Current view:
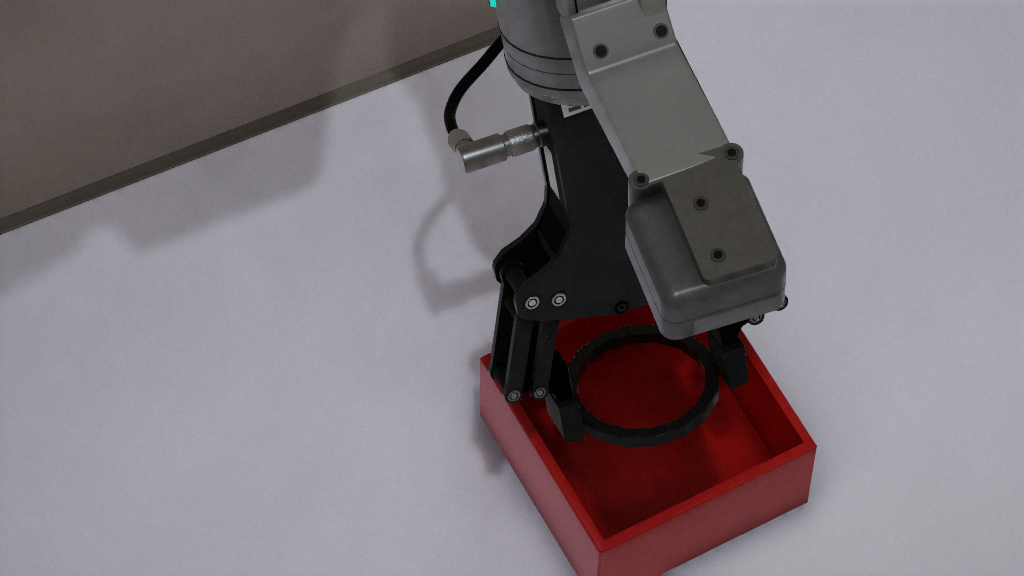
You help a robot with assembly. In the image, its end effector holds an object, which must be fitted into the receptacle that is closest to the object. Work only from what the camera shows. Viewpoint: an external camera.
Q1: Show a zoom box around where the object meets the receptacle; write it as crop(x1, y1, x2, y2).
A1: crop(350, 46, 880, 576)
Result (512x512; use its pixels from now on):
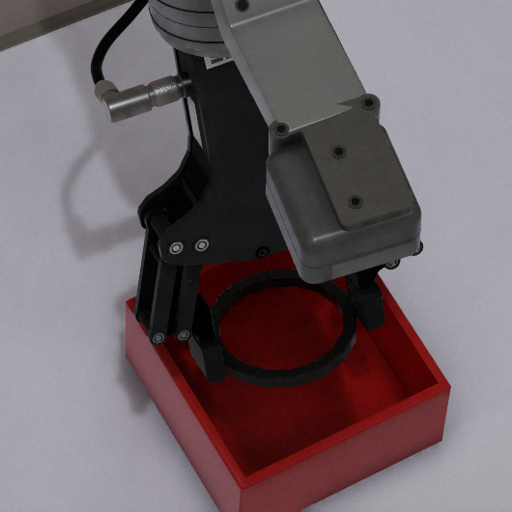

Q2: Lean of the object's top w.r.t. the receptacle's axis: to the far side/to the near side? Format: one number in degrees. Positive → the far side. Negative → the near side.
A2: 14

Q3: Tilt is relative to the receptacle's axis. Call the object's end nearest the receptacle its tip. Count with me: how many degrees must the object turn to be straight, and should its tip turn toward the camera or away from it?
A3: 14 degrees, away from the camera.

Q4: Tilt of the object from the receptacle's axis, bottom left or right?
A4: right

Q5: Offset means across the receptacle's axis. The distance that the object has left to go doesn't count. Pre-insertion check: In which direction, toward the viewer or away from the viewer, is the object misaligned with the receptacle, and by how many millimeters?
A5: Toward the viewer, 6.2 mm

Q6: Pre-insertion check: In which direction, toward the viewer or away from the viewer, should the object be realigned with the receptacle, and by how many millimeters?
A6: Away from the viewer, 6.2 mm
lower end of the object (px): (282, 332)
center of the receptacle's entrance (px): (287, 343)
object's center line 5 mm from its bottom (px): (281, 323)
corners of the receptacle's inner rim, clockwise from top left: (137, 303), (328, 212), (439, 383), (244, 478)
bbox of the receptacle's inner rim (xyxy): [137, 212, 439, 478]
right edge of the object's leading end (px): (357, 332)
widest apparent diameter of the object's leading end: 151 px
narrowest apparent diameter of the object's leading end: 109 px
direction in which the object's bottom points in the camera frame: [0.09, 0.70, 0.71]
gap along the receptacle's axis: 19.7 mm
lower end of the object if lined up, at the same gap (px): (289, 318)
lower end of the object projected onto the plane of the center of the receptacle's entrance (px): (280, 356)
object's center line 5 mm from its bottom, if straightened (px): (282, 326)
